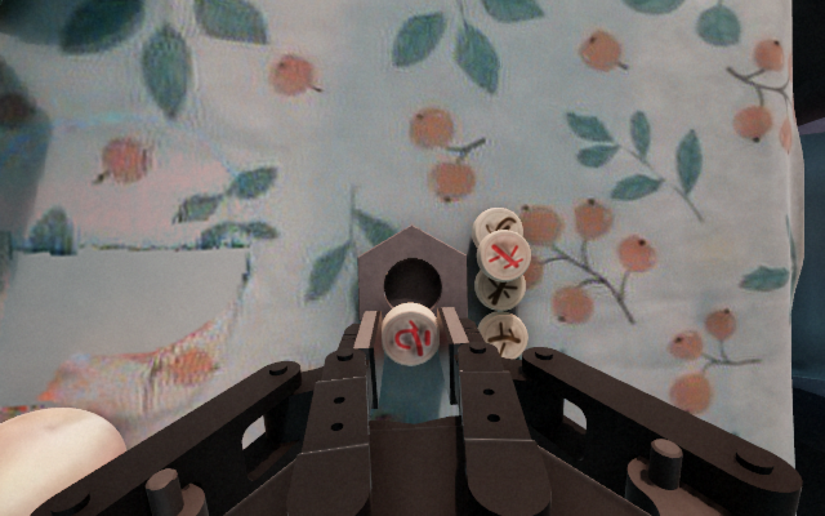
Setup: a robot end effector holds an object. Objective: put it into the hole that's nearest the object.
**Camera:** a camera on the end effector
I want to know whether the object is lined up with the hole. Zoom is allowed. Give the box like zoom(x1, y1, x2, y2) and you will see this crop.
zoom(330, 180, 580, 430)
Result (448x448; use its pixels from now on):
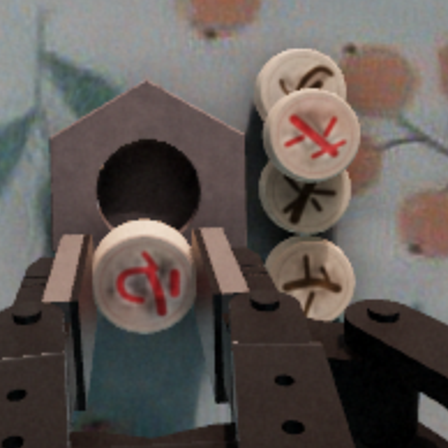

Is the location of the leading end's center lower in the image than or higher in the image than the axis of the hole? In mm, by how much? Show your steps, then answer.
Leading end at [143, 267], hole at [148, 192]
Gap along the axis ≈ 5.1 mm
Pushed straight in, it lands at [143, 263]
Its miss has a component of 70.5 px toward the bottom of the picture
Scale that way ≈ 4.04 px/mm
Offset = 70.5 / 4.04 = 17.5 mm
So: lower, 17.5 mm

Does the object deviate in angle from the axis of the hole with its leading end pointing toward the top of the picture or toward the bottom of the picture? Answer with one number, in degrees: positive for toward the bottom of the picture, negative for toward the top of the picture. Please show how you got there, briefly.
Leading end at [143, 267]
10 mm back along its center line: [144, 284]
If it were straight, that would be at [143, 275]
The difference has a component of 9.4 px toward the bottom of the picture
At about 4.44 px/mm, that's 9.4 / 4.44 = 2.1 mm
Its tail end leans asin(2.1 / 10) = 12° that way, so its leading end points toward the top of the picture
So: -12

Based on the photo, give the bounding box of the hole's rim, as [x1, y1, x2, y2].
[95, 139, 200, 245]

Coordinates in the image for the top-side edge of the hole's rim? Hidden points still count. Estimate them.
[148, 139]
